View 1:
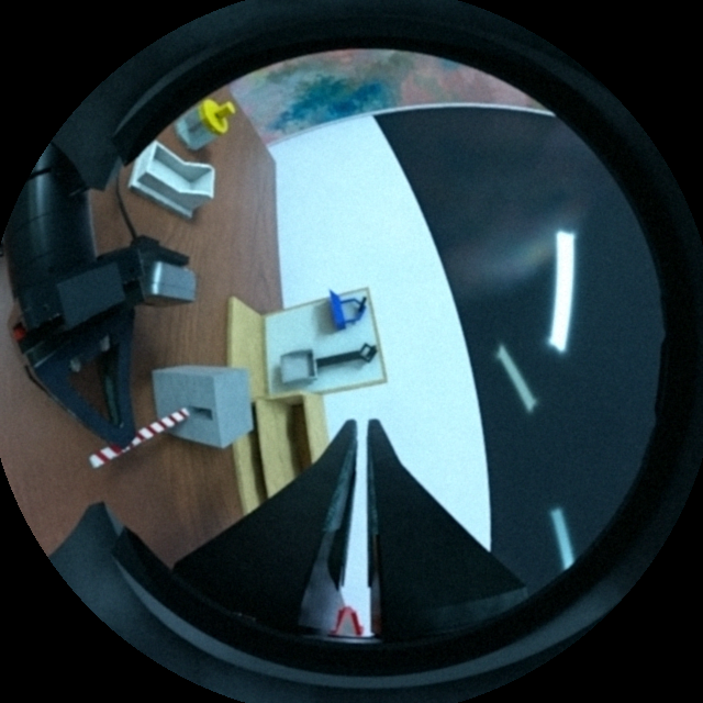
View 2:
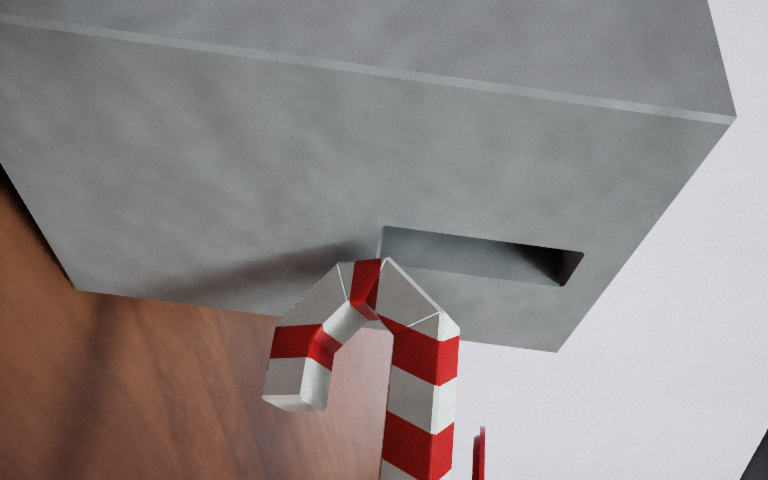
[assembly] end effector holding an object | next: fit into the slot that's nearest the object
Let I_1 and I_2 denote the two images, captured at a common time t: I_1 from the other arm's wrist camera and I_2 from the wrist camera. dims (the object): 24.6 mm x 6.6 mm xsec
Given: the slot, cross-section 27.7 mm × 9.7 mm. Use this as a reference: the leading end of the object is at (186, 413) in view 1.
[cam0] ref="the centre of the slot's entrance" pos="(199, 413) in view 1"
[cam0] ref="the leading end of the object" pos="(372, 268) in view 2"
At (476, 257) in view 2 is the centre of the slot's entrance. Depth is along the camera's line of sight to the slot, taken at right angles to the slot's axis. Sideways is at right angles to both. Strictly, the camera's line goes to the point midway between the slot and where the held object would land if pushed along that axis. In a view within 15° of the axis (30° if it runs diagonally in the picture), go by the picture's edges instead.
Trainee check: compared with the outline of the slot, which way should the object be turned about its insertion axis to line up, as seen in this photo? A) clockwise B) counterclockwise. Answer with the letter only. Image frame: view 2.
A
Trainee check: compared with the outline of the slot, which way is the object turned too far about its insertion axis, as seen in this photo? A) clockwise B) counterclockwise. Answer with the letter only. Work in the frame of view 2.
B
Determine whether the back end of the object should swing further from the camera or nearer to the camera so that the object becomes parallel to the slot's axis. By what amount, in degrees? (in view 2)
Nearer, 6 degrees
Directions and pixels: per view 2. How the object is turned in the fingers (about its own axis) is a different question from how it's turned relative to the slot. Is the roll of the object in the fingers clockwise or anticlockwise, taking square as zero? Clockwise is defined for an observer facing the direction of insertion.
Anticlockwise
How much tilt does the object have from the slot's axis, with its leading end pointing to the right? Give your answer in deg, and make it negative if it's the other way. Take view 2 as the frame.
0
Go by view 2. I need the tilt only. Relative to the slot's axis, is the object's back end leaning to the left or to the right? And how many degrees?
0 degrees
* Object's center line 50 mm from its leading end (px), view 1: (142, 436)
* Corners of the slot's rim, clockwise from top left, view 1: (188, 405), (211, 409), (212, 421), (189, 416)
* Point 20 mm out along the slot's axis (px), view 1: (183, 419)
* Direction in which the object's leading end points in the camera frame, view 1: [0.16, -0.16, 0.97]
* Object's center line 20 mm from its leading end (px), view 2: (353, 412)
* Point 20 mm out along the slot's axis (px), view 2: (472, 394)
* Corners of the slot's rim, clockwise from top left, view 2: (381, 224), (586, 252), (563, 287), (375, 262)
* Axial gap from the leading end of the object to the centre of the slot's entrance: 3 mm
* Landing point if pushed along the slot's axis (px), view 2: (374, 249)
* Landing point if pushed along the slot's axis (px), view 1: (188, 412)
